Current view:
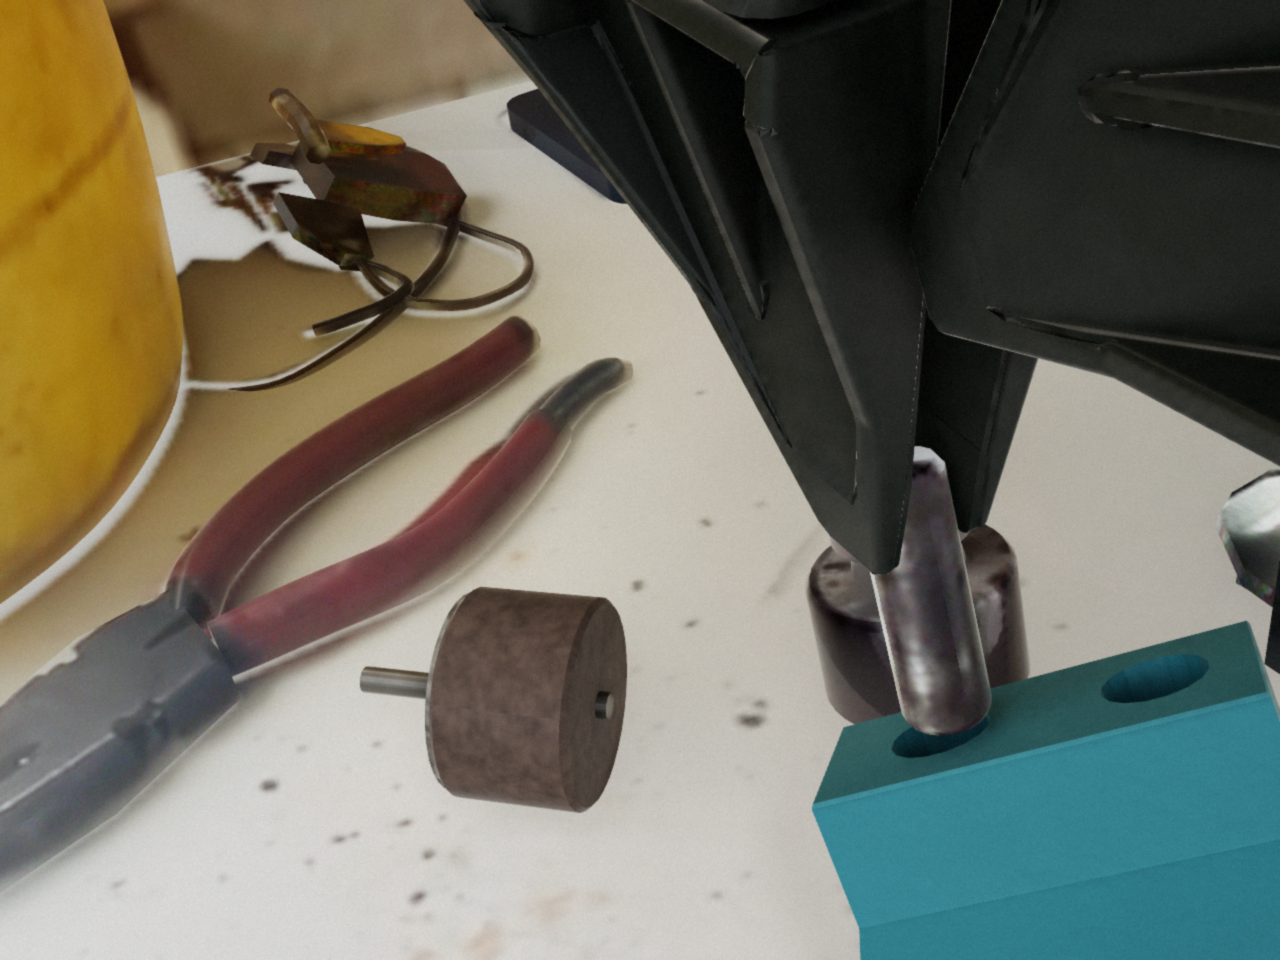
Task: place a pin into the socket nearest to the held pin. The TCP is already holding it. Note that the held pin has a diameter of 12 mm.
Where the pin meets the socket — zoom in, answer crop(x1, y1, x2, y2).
crop(850, 470, 1200, 820)
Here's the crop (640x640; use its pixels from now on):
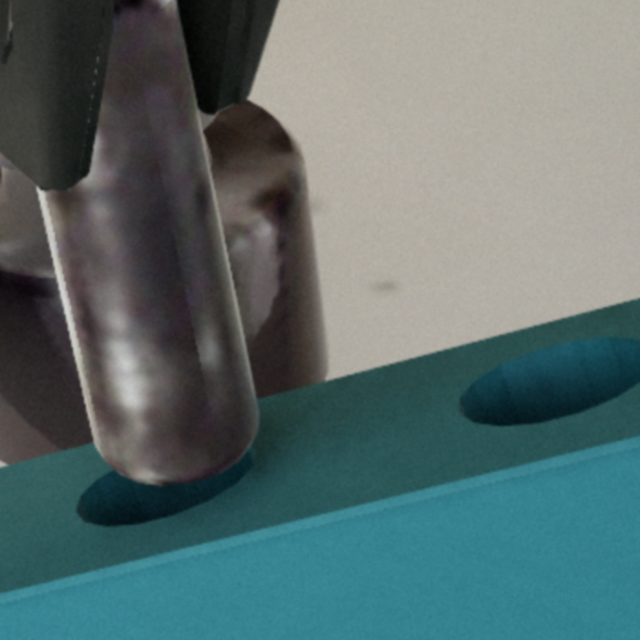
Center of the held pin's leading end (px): (180, 447)
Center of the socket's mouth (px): (165, 481)
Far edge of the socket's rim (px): (154, 450)
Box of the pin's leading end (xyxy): [99, 404, 262, 492]
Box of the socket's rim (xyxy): [75, 437, 256, 526]
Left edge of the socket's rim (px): (75, 512)
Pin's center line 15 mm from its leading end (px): (142, 270)
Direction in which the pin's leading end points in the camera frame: [0.25, 0.91, 0.34]
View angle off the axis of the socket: 70°
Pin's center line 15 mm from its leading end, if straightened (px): (110, 263)
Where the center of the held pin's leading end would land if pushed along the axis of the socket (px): (192, 479)
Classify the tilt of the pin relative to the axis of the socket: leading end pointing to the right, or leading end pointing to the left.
Left
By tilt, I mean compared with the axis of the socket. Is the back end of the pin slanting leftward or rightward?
It slants rightward.
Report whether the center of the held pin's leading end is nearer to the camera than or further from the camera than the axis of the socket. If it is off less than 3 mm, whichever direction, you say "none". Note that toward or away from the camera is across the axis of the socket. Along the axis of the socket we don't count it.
none
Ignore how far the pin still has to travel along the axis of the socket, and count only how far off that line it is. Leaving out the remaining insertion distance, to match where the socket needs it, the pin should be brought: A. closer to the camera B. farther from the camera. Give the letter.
B
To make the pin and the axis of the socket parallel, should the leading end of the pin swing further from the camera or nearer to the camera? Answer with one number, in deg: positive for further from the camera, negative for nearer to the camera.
-12
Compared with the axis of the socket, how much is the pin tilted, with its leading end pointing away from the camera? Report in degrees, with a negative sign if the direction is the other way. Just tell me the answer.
12
